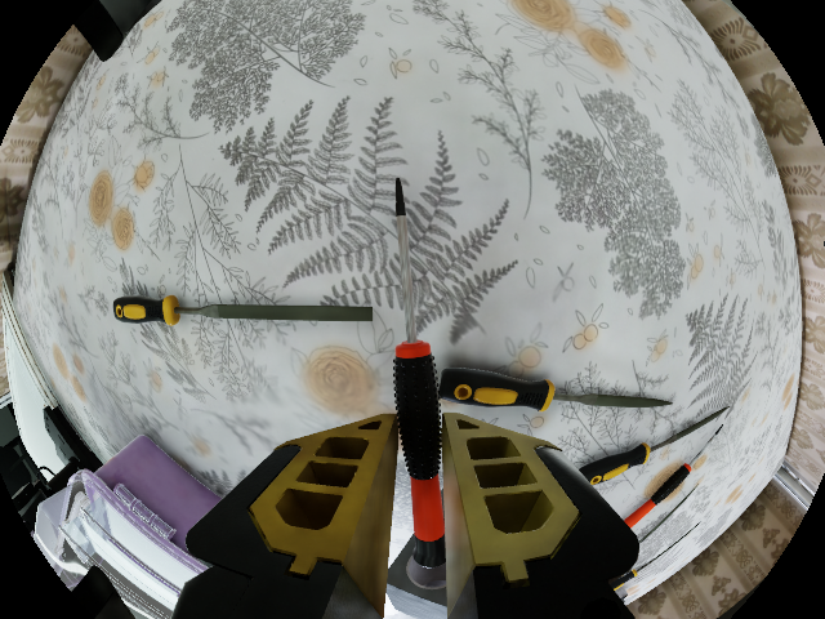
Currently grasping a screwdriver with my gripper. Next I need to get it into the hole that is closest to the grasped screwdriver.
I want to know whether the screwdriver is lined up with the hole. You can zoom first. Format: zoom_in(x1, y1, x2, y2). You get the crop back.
zoom_in(380, 439, 560, 619)
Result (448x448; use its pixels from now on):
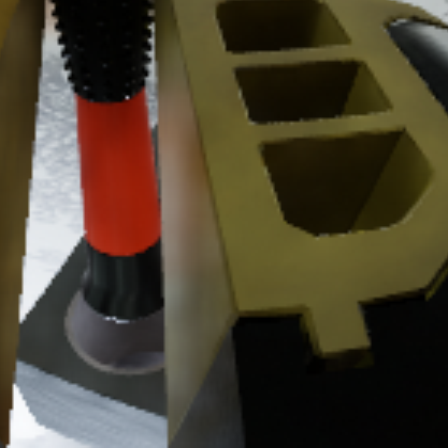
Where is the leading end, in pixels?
[128, 291]
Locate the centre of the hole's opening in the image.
[133, 318]
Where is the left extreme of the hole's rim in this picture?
[71, 326]
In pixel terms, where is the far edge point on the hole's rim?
[125, 272]
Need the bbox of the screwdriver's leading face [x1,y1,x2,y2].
[82, 259, 175, 324]
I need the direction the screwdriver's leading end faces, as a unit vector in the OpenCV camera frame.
[0.09, 0.99, 0.09]
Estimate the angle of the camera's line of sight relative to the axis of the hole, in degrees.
27
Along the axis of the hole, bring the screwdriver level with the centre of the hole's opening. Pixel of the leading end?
[132, 310]
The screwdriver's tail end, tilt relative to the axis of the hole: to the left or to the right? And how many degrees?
2 degrees right
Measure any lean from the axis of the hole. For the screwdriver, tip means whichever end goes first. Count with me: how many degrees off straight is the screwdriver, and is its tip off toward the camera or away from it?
9 degrees, toward the camera.
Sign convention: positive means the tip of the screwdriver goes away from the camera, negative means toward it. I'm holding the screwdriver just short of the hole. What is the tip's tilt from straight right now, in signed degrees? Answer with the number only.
-9
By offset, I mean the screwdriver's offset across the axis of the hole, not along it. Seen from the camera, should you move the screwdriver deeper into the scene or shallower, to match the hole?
Shallower
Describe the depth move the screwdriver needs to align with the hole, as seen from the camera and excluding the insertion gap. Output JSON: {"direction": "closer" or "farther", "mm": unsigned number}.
{"direction": "closer", "mm": 2}
